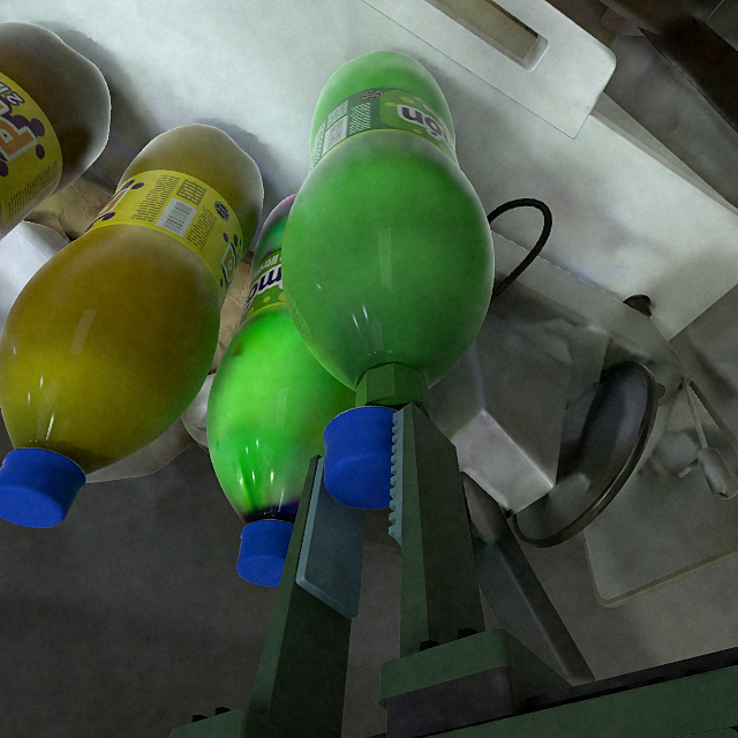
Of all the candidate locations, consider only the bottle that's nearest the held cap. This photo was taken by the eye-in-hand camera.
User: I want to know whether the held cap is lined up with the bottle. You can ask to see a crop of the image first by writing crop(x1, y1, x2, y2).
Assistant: crop(280, 340, 480, 540)
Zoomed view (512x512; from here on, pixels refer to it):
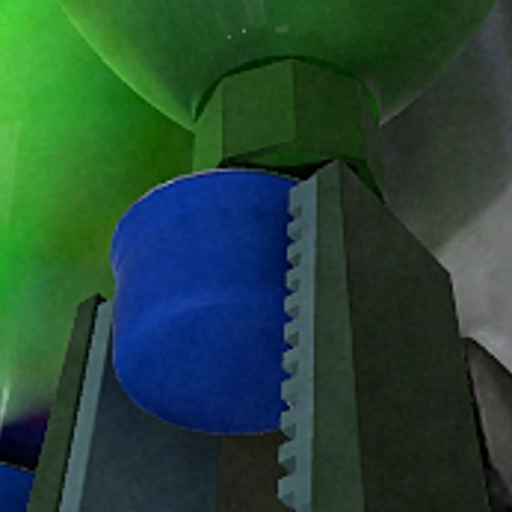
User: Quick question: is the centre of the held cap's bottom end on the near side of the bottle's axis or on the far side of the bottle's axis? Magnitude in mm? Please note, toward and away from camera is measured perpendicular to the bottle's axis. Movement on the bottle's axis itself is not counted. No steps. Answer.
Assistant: 3 mm to the far side
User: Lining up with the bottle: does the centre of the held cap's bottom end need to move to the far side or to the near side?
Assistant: near side
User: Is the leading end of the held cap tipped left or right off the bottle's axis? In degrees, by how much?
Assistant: 1° left
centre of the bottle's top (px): (290, 208)
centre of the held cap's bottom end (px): (233, 252)
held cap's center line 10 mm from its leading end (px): (235, 315)
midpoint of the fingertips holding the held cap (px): (260, 294)
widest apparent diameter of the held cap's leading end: 244 px
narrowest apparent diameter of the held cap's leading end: 157 px
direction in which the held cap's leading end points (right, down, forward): [-0.02, -0.68, 0.73]
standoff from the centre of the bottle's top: 5 mm
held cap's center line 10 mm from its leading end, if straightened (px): (233, 314)
